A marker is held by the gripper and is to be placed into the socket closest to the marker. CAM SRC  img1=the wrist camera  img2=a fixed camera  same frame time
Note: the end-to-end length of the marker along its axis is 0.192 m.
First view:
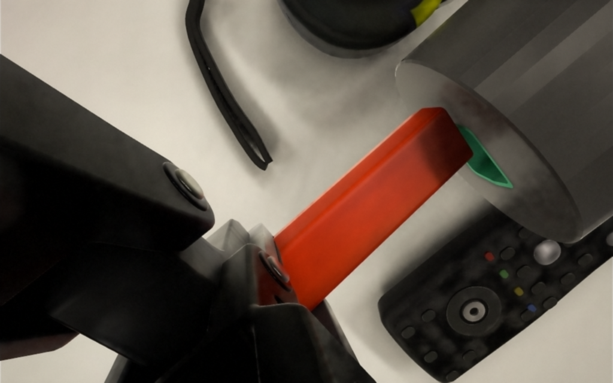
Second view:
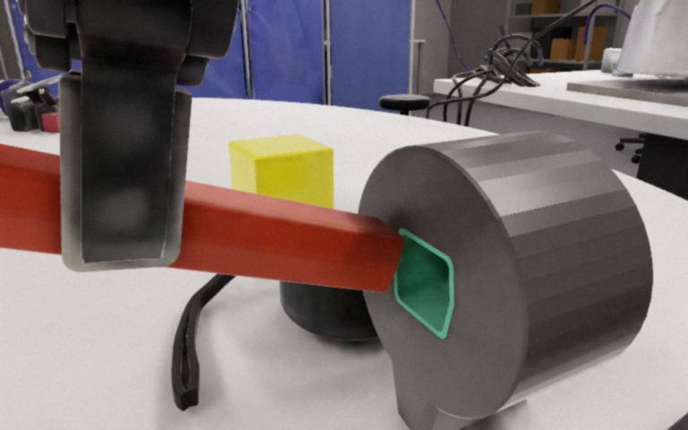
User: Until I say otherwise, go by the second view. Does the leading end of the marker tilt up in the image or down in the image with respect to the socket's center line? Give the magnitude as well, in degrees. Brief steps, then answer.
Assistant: Leading end at (381, 254)
50 mm back along its center line: (207, 226)
If it were straight, that would be at (205, 295)
The difference has a component of 64.2 px up in the image
At about 4.14 px/mm, that's 64.2 / 4.14 = 15.5 mm
Its tail end leans asin(15.5 / 50) = 18° that way, so its leading end points down in the image
=> 18° down
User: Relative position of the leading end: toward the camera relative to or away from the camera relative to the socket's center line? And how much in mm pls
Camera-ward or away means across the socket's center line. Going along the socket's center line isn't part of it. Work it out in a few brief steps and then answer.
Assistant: The second view: leading end at (381, 254), socket at (421, 281)
The first view: leading end at (440, 134), socket at (472, 153)
Let g be the gap along the axis, d the offset away from the second view's camera, and s the offset downward in the second view
s ≈ -10.1 mm
In the second view it looks 8.7 mm out along the axis: 0.84 g + 0.54 d + 0.02 s = 8.7
In the first view it looks -10.2 mm across the axis (down is positive): -0.99 d + 0.14 s = -10.2
Solving: g = 4.9 mm, d = 8.9 mm
=> 8.9 mm away
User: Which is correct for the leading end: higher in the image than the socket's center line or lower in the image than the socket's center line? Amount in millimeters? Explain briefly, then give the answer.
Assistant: Leading end at (381, 254), socket at (421, 281)
Gap along the axis ≈ 4.9 mm
Pushed straight in, it lands at (395, 250)
Its miss has a component of 36.1 px up in the image
Scale that way ≈ 3.59 px/mm
Offset = 36.1 / 3.59 = 10.1 mm
=> 10.1 mm higher
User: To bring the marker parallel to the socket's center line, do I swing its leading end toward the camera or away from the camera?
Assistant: toward
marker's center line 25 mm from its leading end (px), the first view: (382, 187)
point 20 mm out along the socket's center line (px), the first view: (422, 194)
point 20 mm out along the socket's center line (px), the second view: (357, 299)
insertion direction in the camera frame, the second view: [0.88, -0.16, 0.44]
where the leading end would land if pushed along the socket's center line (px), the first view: (453, 123)
